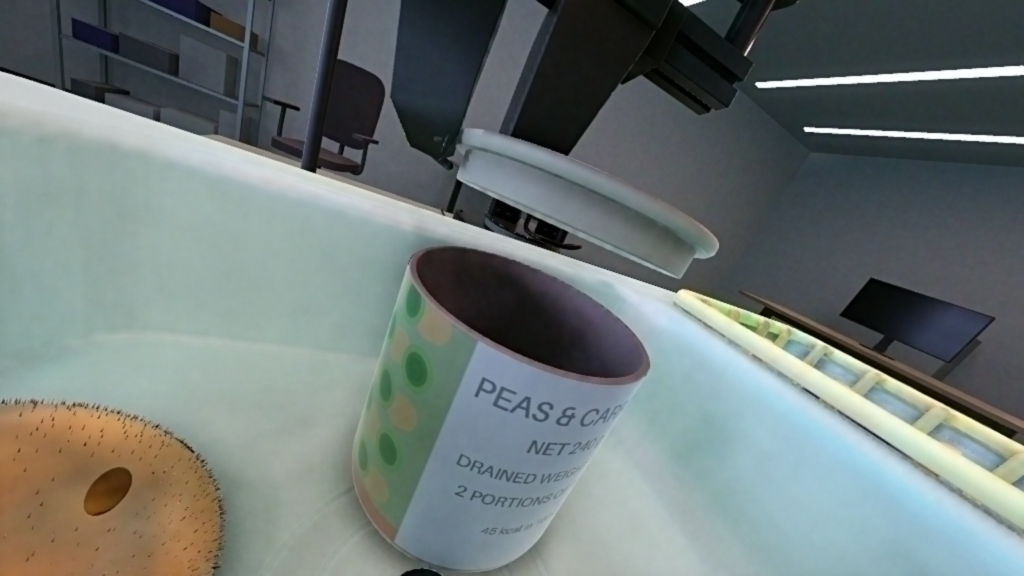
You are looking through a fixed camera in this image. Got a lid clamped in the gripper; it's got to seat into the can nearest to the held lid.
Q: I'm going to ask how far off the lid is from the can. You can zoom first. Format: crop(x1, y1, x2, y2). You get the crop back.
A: crop(380, 136, 820, 576)
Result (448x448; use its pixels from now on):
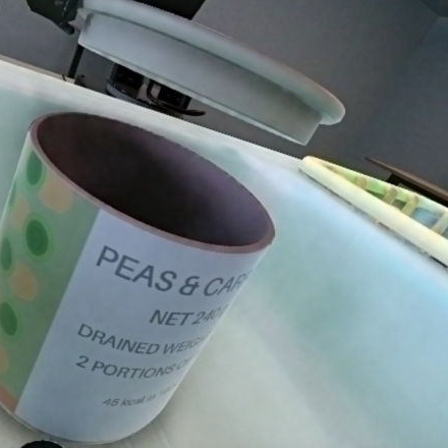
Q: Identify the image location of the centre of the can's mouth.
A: (155, 164)
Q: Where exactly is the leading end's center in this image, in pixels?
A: (188, 93)
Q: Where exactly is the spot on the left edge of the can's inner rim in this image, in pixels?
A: (50, 116)
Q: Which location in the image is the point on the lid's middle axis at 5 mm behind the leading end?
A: (197, 75)
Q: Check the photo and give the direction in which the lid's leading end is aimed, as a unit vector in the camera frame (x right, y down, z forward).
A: [-0.40, 0.89, 0.22]
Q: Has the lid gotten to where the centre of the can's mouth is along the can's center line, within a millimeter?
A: No
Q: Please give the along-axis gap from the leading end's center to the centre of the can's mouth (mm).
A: 18.6 mm
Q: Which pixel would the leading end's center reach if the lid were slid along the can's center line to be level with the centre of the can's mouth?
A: (158, 158)
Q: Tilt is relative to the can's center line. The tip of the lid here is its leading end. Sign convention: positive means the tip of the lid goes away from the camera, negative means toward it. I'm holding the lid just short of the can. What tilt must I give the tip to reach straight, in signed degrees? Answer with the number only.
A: 6
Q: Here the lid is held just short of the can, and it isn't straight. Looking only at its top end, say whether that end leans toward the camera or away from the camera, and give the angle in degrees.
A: Away from the camera, 6°
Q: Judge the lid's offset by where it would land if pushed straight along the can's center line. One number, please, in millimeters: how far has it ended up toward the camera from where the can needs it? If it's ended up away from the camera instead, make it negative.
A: -5.6 mm
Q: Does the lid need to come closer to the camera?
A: Yes.
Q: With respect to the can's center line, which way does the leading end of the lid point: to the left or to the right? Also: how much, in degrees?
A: 0°
